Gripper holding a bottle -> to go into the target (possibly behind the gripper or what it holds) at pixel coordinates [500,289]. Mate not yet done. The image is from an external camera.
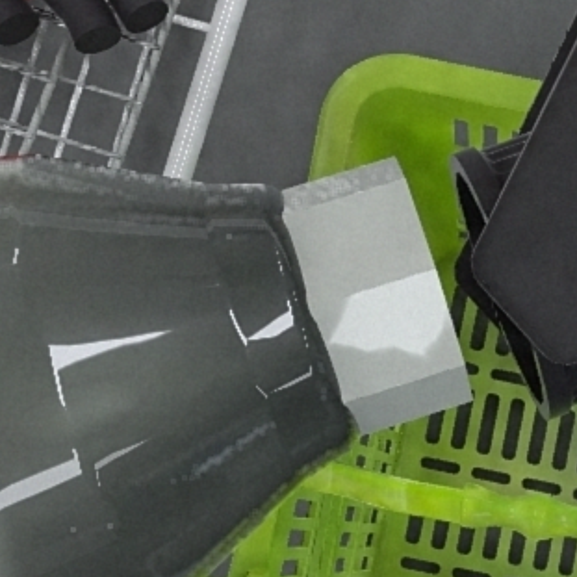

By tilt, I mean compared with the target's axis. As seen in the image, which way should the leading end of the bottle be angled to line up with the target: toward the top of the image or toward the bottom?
top
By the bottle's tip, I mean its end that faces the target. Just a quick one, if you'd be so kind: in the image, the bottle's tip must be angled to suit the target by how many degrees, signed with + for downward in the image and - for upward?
-3°
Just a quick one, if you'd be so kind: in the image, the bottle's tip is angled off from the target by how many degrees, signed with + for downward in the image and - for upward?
+3°
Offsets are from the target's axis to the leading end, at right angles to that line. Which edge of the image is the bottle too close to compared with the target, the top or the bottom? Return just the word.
top
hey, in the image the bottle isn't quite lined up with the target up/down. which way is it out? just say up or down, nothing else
up
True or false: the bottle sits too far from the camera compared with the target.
False
